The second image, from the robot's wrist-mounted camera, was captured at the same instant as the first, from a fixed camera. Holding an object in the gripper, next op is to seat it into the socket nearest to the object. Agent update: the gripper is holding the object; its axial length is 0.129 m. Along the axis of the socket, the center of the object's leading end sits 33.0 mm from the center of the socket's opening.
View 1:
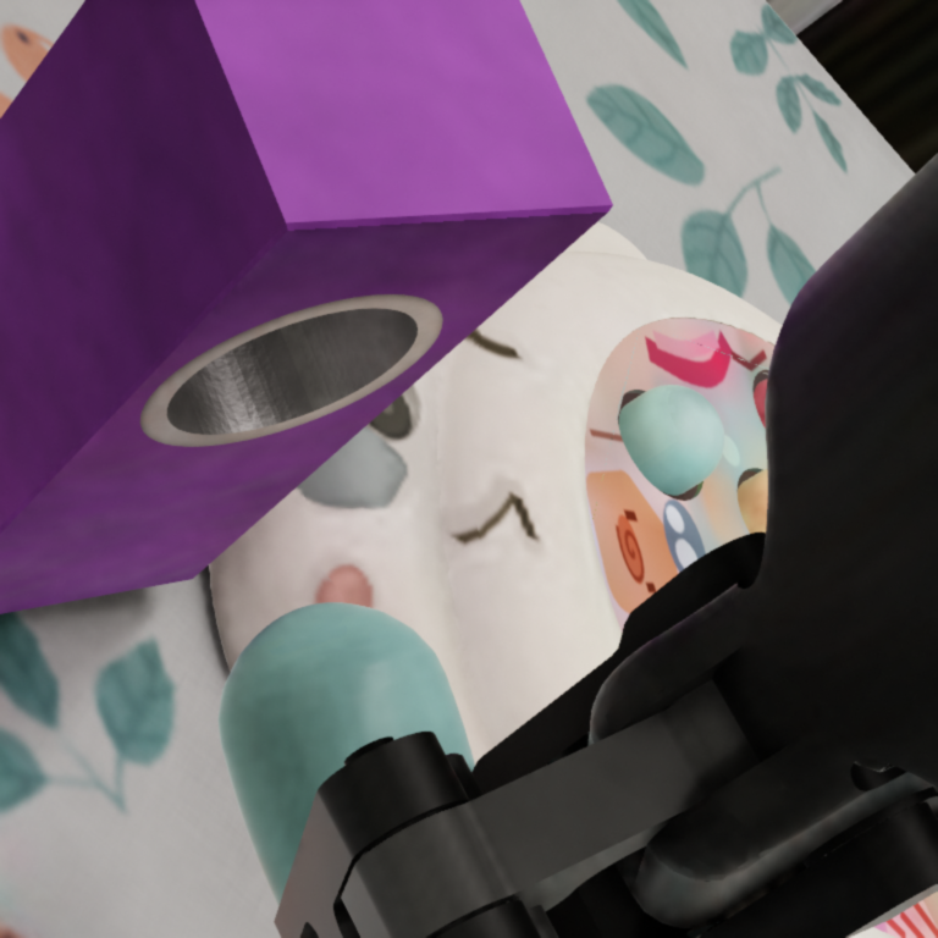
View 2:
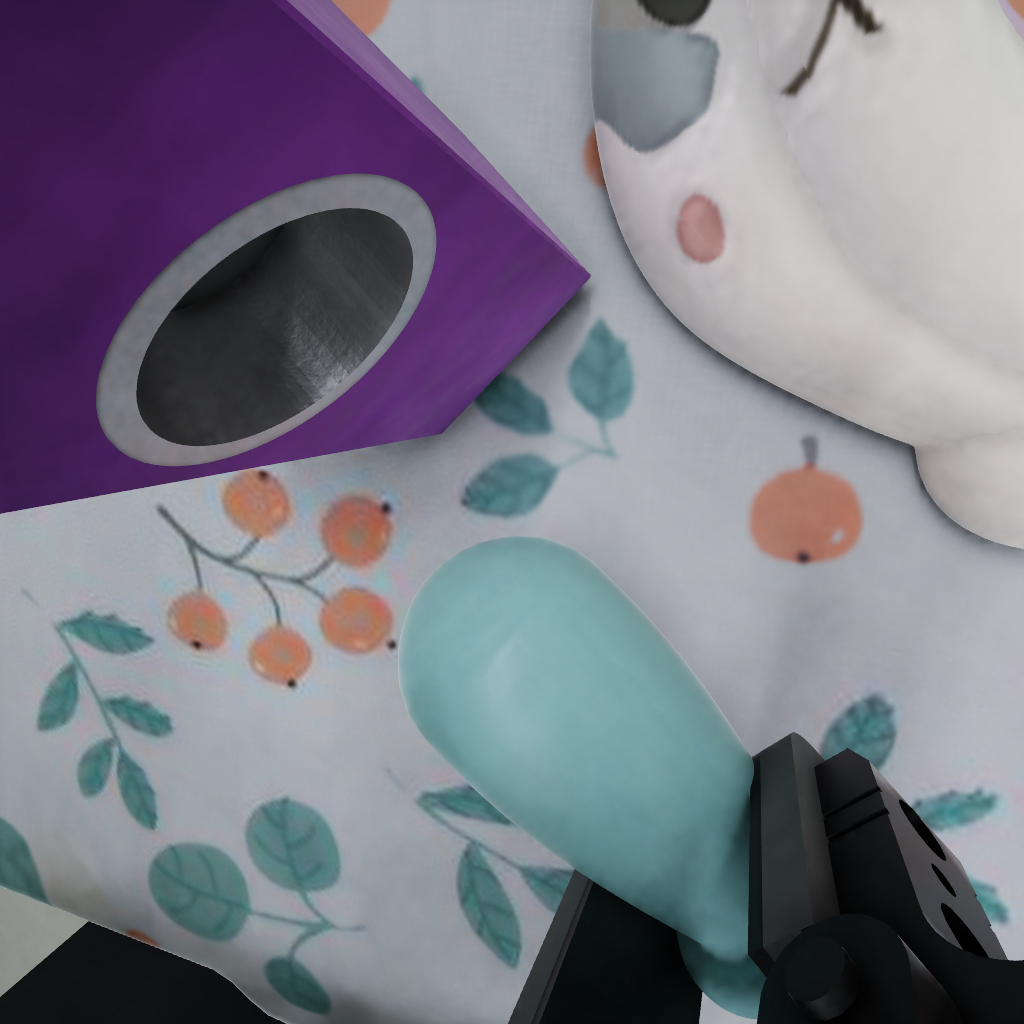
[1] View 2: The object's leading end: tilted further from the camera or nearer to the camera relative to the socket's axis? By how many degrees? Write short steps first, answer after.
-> Leading end at [434, 570]
50 mm back along its center line: [681, 817]
If it were straight, that would be at [675, 856]
The difference has a component of 20.1 px further from the camera
At about 3.98 px/mm, that's 20.1 / 3.98 = 5.1 mm
Its back end leans asin(5.1 / 50) = 6° that way, so its leading end points nearer to the camera
Final answer: 6° nearer

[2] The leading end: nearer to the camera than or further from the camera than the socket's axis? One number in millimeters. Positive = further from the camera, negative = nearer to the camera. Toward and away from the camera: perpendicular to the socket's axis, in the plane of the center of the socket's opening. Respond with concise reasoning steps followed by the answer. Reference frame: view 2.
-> View 2: leading end at [434, 570], socket at [291, 341]
View 1: leading end at [302, 608], socket at [294, 373]
Let g be the gap along the axis, d the offset away from view 2's camera, and s the offset to the right in view 2
s ≈ -5.1 mm
In view 2 it looks 33.6 mm out along the axis: 0.88 g + 0.48 d + 0.02 s = 33.6
In view 1 it looks -11.1 mm across the axis (right is positive): -0.94 d + 0.35 s = -11.1
Solving: g = 32.9 mm, d = 9.9 mm
Final answer: 9.9

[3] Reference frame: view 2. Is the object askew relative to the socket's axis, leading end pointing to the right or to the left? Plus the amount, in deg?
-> 5° left
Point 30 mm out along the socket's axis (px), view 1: [369, 560]
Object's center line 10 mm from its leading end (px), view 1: [323, 676]
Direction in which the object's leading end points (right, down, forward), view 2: [-0.70, -0.71, -0.05]
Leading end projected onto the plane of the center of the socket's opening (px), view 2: [284, 393]
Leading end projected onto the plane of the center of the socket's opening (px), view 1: [220, 399]

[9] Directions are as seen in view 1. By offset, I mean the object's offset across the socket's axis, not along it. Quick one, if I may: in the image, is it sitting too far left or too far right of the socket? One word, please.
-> left

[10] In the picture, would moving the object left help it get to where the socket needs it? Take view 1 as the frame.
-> No

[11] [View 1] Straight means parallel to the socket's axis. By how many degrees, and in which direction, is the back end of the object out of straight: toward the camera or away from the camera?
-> 6°, away from the camera
